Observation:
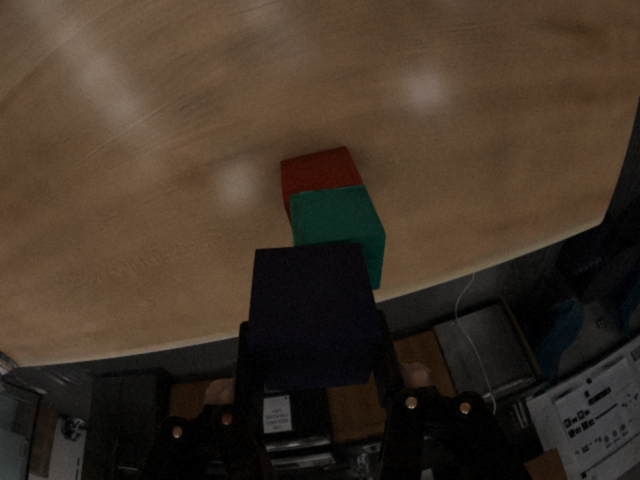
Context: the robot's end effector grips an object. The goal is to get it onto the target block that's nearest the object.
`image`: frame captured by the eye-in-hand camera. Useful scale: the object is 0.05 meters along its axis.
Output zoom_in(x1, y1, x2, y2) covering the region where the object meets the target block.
zoom_in(120, 150, 430, 460)
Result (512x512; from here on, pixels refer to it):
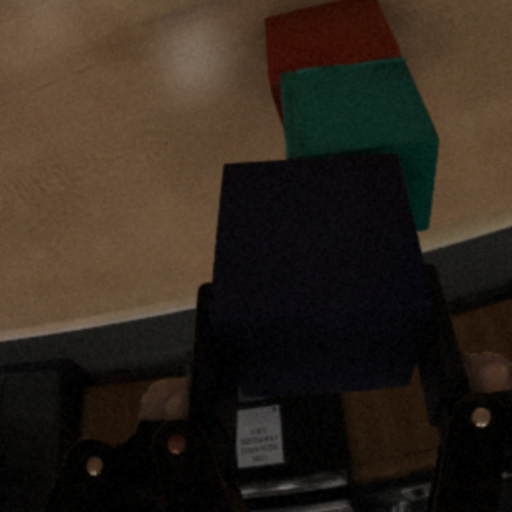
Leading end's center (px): (314, 214)
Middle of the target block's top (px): (365, 199)
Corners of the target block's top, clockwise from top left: (285, 159), (440, 137), (430, 231), (302, 250)
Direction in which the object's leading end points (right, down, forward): [-0.07, -0.67, 0.74]
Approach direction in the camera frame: [-0.13, -0.67, 0.73]
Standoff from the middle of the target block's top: 4 mm
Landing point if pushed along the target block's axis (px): (312, 205)

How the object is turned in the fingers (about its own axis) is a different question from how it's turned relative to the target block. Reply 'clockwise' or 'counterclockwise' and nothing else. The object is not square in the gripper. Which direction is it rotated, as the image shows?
clockwise

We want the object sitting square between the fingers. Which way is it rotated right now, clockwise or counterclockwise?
Right now it's rotated clockwise, by 2°.

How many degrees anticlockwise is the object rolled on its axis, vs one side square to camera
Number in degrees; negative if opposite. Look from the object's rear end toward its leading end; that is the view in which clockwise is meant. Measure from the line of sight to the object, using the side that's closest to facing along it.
0

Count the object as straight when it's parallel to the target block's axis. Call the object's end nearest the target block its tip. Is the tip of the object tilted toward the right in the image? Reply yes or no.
yes
